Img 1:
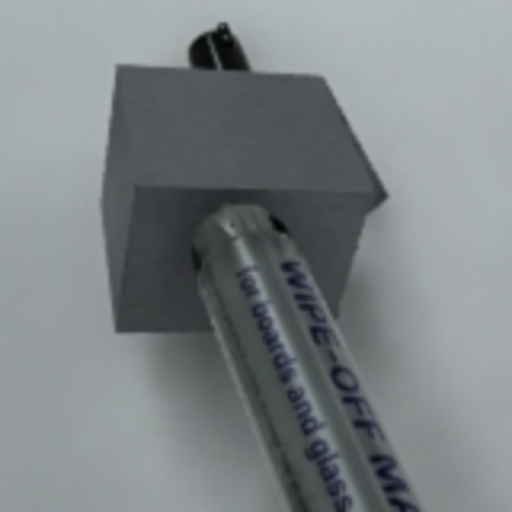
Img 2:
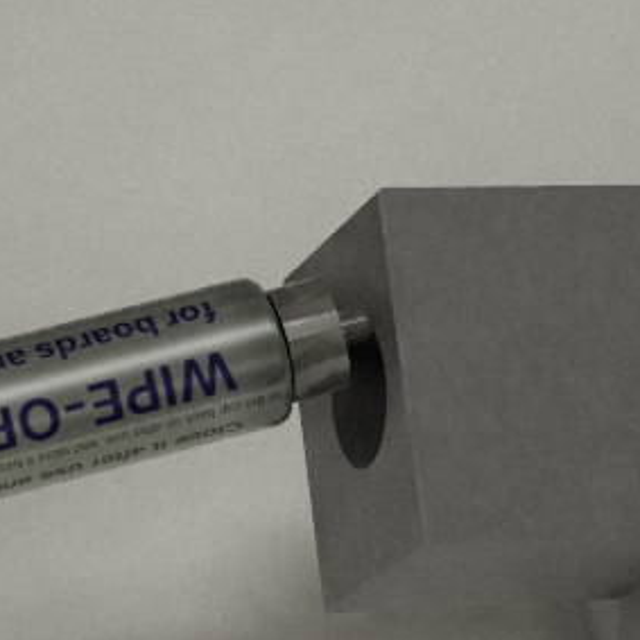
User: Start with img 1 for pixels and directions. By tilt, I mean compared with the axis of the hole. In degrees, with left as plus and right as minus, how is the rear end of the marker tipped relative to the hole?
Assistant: -7°
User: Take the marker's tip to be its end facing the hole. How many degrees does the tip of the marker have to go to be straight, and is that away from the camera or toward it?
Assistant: 12°, away from the camera
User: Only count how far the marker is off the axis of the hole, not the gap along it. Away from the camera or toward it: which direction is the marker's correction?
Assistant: Away from the camera.
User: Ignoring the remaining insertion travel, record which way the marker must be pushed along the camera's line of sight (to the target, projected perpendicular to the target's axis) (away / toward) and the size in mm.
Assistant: Away, 13 mm
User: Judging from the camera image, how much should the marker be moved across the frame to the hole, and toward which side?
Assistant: 1 mm toward the right
